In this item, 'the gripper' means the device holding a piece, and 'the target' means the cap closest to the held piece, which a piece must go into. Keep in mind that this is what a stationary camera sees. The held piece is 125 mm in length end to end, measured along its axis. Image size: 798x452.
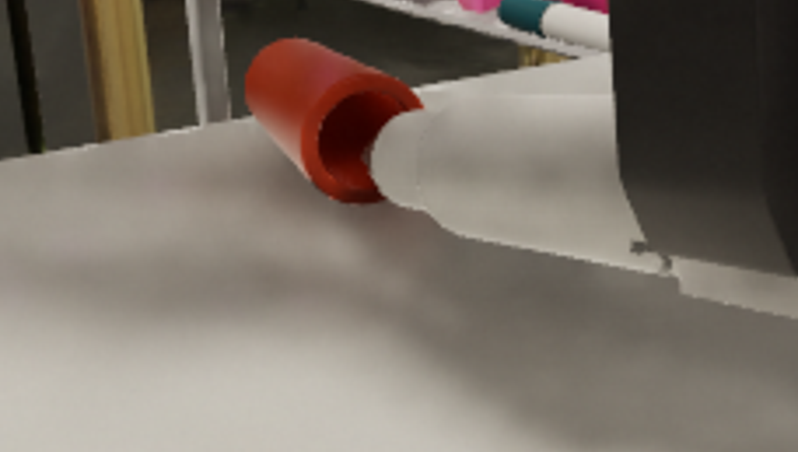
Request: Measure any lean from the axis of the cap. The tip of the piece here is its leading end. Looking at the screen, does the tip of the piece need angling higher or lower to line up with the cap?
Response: Higher
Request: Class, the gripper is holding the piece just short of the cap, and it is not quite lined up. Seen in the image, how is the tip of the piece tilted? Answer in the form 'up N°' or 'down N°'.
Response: down 10°
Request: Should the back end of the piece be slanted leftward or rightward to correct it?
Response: It should be slanted leftward.
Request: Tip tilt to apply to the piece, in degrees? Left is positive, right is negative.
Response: -9°
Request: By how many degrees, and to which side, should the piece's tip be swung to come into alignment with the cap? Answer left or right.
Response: 9 degrees, right
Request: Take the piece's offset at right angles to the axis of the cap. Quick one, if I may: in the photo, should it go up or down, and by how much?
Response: Up, 2 mm
